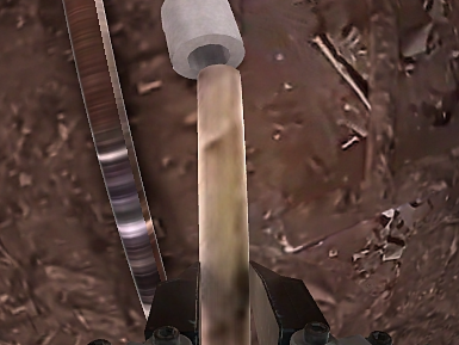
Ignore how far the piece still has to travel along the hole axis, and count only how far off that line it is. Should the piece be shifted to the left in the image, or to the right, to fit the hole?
It should be shifted to the left.
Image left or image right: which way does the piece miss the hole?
Image right
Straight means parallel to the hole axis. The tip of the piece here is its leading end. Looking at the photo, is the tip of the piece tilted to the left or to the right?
To the right.
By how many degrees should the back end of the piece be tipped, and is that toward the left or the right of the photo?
10°, toward the right.
